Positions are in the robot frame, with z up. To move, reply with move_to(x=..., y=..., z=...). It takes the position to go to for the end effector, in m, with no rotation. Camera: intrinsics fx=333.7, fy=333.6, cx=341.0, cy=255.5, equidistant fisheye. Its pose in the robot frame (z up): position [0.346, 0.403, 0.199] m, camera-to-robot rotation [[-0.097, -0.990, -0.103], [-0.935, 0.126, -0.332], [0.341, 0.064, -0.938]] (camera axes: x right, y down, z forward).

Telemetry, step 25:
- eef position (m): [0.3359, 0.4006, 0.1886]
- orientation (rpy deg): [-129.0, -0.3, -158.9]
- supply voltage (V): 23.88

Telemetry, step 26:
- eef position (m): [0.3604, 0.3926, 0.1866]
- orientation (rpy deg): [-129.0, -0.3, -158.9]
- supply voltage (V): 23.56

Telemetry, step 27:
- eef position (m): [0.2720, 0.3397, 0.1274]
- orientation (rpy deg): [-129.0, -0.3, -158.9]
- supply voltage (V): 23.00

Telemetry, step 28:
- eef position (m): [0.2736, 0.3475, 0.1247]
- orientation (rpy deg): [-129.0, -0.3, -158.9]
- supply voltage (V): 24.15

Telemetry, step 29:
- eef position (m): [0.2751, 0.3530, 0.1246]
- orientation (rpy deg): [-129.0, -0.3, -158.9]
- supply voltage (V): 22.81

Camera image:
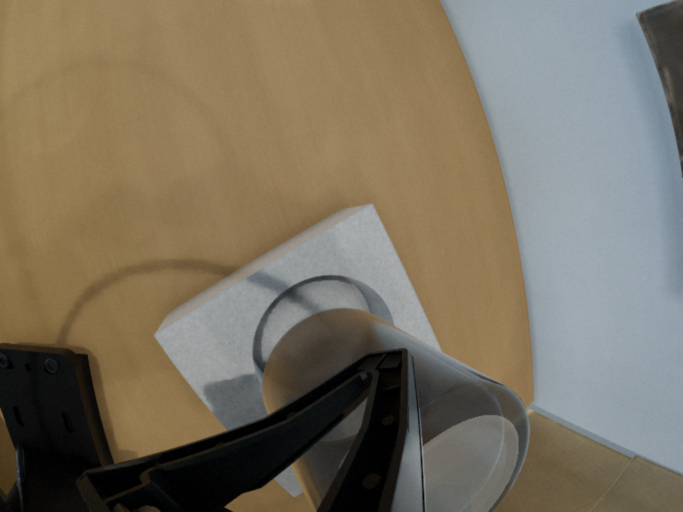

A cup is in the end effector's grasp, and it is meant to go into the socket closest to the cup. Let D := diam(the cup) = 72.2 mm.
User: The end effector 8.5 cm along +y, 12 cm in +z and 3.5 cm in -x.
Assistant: move_to(x=0.2401, y=0.4380, z=0.2446)

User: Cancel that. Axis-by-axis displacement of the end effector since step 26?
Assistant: [-0.0853, -0.0396, -0.0620]

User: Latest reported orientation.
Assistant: [-129.0, -0.3, -158.9]

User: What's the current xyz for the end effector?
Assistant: [0.2751, 0.3530, 0.1246]
